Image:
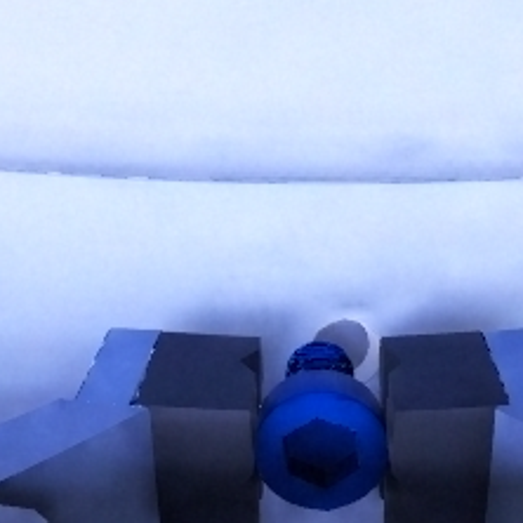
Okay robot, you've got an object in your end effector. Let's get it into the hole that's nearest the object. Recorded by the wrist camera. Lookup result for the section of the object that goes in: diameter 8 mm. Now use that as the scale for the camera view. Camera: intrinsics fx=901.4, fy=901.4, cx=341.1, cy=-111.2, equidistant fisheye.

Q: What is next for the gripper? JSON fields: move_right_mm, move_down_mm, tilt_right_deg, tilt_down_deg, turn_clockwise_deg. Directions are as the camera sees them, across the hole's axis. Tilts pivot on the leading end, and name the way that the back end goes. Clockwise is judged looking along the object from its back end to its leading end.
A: {"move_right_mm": 3.5, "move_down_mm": -1.7, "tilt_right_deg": 3, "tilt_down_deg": -9, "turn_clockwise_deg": 0}
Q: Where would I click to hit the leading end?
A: (319, 370)
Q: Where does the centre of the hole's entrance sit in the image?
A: (346, 354)
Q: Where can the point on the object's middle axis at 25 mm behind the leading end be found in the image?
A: (321, 442)
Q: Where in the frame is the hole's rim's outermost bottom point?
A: (346, 388)
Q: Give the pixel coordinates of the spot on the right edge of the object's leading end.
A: (353, 371)
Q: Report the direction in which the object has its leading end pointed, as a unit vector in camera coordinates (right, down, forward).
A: [-0.03, 0.24, 0.97]
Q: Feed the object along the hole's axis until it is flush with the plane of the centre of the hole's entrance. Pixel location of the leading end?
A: (317, 367)
